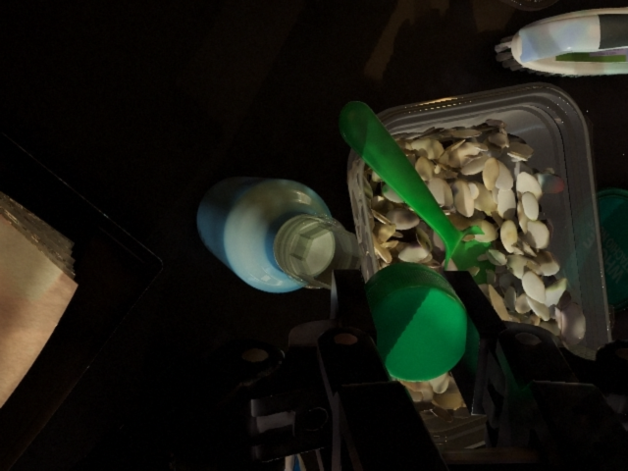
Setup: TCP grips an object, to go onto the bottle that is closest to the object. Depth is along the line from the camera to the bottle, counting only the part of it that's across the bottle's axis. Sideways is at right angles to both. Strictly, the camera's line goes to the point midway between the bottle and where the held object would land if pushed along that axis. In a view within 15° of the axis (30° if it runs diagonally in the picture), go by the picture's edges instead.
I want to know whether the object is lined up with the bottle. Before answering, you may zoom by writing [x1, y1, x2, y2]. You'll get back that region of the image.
[230, 140, 480, 390]
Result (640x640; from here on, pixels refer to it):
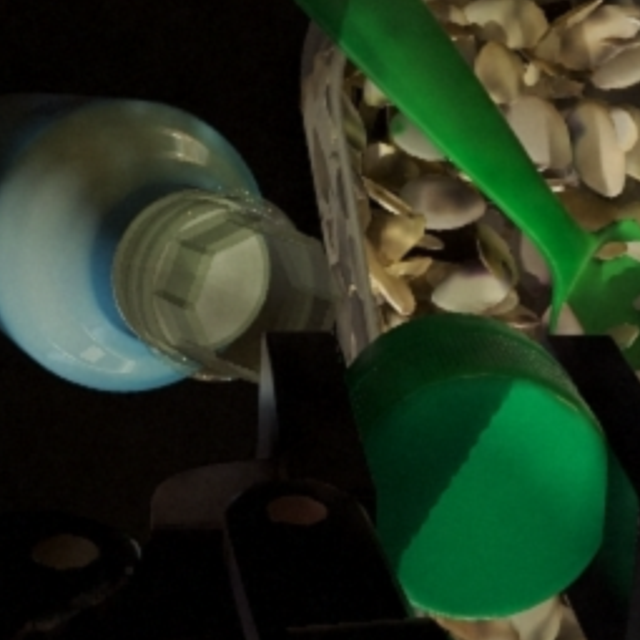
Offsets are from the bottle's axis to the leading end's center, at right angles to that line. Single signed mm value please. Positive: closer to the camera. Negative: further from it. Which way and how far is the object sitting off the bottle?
-9.3
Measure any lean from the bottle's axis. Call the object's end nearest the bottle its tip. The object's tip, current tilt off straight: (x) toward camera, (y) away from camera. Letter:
y
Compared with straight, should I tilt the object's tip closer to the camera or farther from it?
Closer to the camera.
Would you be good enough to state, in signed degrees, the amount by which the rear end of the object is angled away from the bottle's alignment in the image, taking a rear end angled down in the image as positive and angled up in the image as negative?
+14°
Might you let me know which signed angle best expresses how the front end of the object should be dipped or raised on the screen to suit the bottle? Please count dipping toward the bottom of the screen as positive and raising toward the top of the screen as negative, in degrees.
+14°
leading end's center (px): [447, 429]
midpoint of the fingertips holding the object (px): [429, 415]
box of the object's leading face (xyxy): [326, 312, 568, 542]
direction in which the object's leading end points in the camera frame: [-0.04, -0.24, 0.97]
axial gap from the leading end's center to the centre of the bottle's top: 38.3 mm
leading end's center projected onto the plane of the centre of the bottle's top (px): [313, 364]
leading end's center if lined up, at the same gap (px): [390, 355]
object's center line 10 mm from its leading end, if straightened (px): [493, 451]
